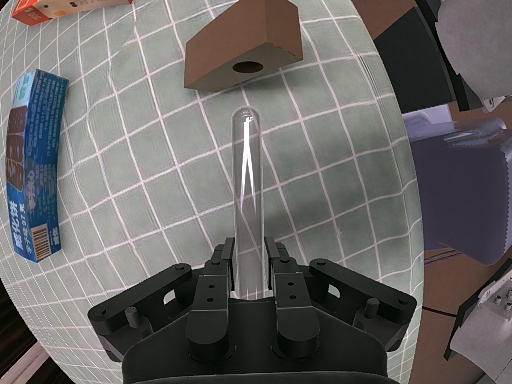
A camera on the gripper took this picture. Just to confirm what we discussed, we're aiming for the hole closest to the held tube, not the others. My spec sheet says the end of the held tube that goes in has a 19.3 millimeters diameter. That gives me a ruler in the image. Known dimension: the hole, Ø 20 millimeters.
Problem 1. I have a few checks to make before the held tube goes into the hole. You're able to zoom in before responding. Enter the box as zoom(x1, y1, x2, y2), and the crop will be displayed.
zoom(130, 30, 350, 250)
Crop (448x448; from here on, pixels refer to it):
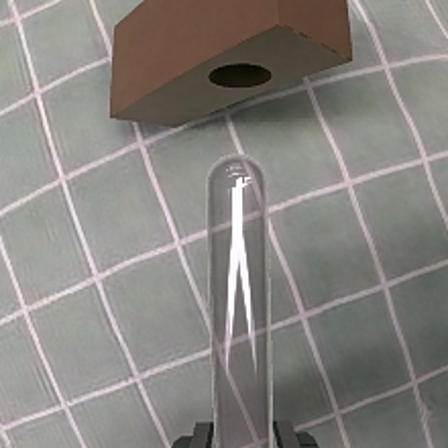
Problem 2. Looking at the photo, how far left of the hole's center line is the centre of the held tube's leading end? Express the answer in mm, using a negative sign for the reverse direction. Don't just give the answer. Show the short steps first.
Leading end at (236, 154), hole at (240, 76)
Gap along the axis ≈ 25.3 mm
Pushed straight in, it lands at (234, 82)
Its miss has a component of 5.6 px left
Scale that way ≈ 3.13 px/mm
Offset = 5.6 / 3.13 = 1.8 mm
Answer: +1.8
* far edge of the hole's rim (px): (240, 88)
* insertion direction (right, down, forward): [-0.03, -0.99, -0.15]
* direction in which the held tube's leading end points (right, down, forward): [-0.02, -0.99, -0.15]
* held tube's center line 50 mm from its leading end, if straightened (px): (240, 311)
